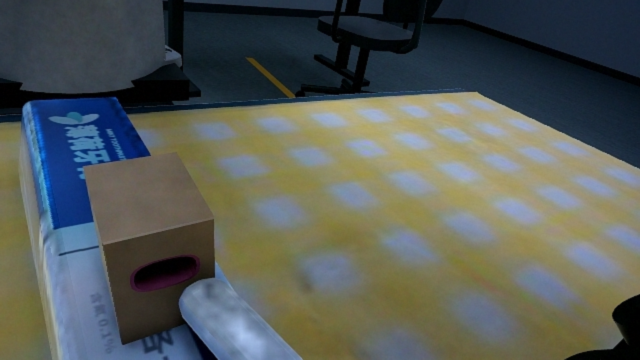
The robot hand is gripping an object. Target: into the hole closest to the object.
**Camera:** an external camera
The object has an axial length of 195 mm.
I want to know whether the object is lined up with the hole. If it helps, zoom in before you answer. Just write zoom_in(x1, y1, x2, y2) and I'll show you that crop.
zoom_in(60, 150, 270, 360)
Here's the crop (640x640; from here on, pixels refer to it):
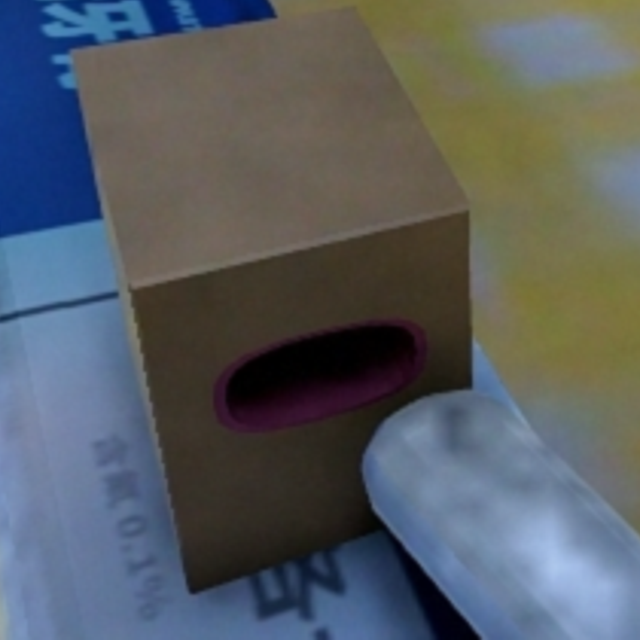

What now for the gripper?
Tilt the object's rear end 13.5° left and 7.2° toward the camera, pivoting on its leading end. Move the object 5.0 mm left and 6.6 mm toward the camera. Then slide it straight in.
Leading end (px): (405, 413)
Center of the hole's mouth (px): (324, 375)
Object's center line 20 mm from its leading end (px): (538, 566)
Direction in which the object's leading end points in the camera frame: [-0.69, -0.51, 0.51]
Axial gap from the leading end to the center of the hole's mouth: 1.9 mm
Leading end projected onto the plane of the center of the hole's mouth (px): (399, 398)
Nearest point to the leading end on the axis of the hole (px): (330, 390)
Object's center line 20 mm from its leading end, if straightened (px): (481, 584)
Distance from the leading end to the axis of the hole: 8.3 mm
